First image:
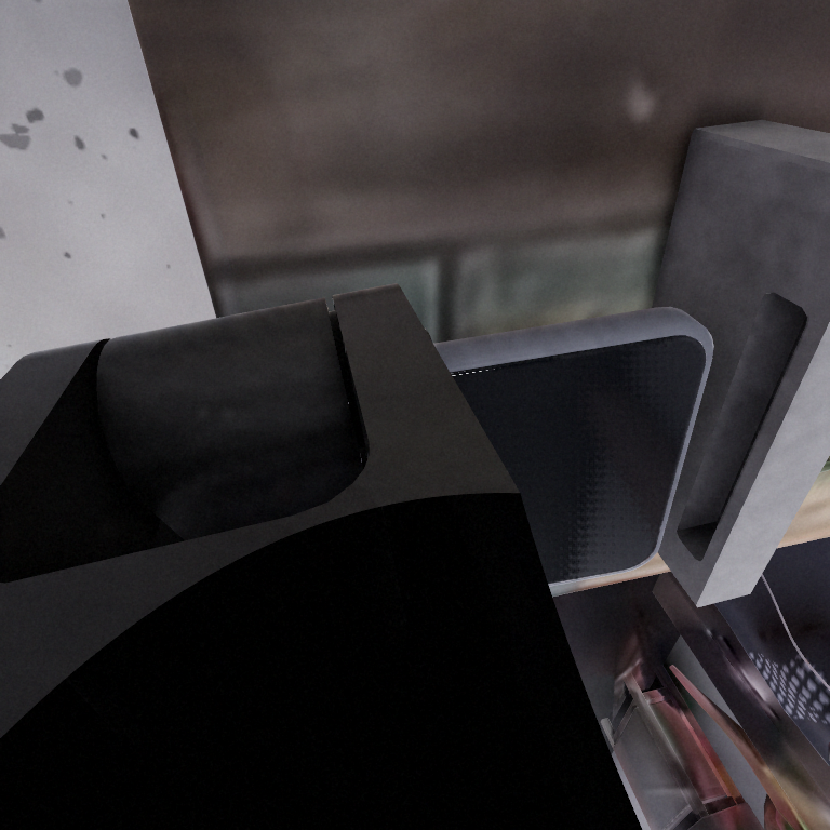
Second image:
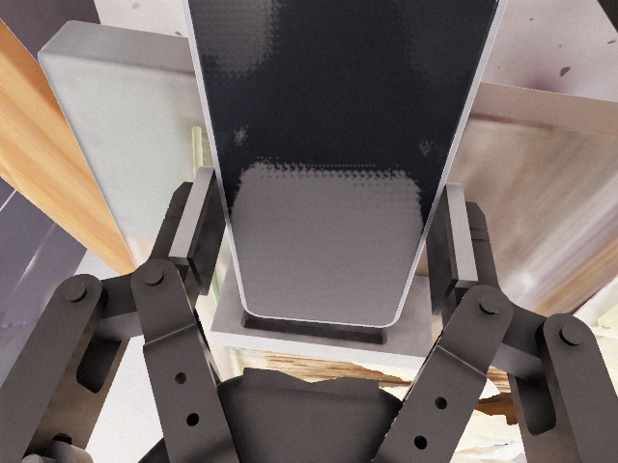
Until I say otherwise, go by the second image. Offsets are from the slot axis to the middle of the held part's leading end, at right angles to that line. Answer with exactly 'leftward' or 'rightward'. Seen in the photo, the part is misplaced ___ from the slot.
rightward
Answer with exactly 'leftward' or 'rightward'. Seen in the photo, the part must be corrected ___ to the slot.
leftward
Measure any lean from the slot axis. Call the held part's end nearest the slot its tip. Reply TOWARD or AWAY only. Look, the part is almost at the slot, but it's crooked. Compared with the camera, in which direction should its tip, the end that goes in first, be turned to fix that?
AWAY
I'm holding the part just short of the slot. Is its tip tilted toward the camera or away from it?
Toward the camera.
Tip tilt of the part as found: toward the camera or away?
As found, the tip is tilted 4.5° toward the camera.
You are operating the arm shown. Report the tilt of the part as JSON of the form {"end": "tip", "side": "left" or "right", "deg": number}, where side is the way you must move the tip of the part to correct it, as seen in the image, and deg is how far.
{"end": "tip", "side": "left", "deg": 1.5}
